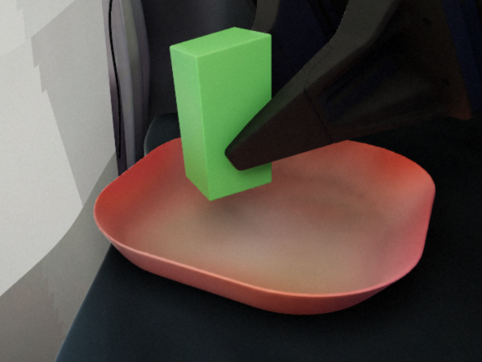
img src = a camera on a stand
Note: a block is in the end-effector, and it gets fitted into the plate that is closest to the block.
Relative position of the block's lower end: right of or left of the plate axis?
left

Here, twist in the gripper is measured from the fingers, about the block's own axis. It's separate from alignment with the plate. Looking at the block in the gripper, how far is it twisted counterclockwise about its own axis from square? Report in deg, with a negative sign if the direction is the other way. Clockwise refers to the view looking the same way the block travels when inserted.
-0.2

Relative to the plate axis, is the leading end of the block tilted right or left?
right

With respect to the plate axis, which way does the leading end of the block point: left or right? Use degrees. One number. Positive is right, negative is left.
5.4

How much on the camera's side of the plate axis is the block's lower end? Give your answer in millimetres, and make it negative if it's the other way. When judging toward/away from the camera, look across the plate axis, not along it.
4.6

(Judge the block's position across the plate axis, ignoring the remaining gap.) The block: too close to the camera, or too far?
Too close

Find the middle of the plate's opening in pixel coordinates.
[253, 187]

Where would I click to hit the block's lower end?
[226, 179]

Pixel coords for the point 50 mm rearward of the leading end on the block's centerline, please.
[218, 66]

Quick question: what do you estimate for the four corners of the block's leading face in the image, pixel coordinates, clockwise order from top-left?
[185, 176], [241, 159], [272, 182], [209, 202]

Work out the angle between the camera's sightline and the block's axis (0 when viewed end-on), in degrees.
61.8°

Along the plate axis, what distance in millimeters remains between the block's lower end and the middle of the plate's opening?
6.3 mm

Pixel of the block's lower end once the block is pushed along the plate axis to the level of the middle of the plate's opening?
[225, 191]
